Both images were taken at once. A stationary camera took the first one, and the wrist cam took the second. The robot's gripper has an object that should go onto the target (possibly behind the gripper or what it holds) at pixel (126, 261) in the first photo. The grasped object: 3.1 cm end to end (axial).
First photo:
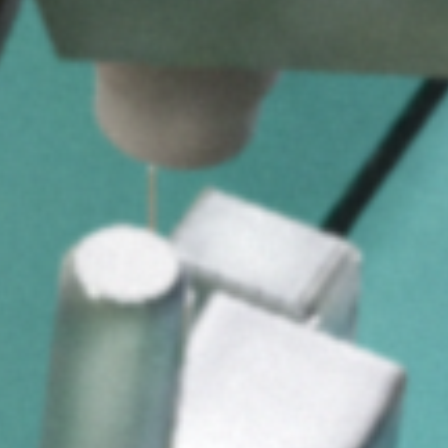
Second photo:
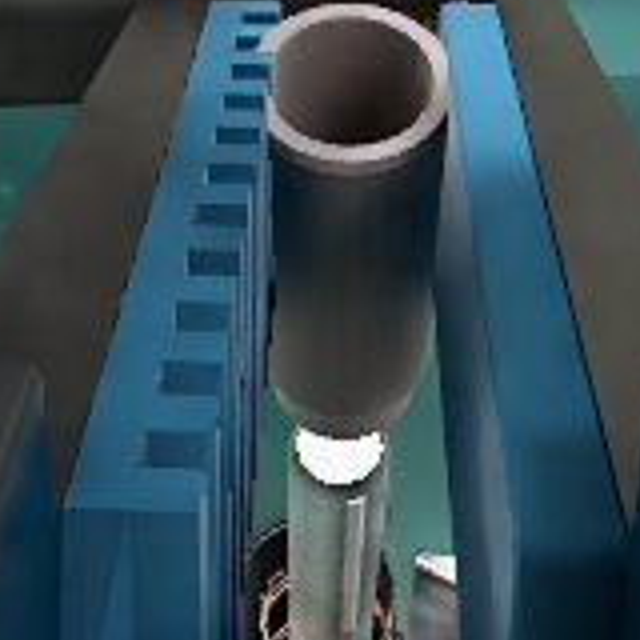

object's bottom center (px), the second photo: (343, 377)
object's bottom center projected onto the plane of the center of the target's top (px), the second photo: (339, 466)
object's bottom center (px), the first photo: (175, 112)
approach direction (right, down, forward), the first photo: [-0.07, 0.72, 0.69]
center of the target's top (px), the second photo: (339, 443)
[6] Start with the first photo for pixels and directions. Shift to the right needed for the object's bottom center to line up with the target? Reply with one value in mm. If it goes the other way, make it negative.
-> -1.6
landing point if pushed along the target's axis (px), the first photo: (154, 274)
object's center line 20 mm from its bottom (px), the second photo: (346, 201)
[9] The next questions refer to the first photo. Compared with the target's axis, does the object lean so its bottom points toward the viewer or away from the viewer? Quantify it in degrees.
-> away, 1°
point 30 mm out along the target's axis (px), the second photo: (351, 193)
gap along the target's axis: 12.5 mm
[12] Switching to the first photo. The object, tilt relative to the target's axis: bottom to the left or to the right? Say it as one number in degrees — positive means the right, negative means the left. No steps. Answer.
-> -1
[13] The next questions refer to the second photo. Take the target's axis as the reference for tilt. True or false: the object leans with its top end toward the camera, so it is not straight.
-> True
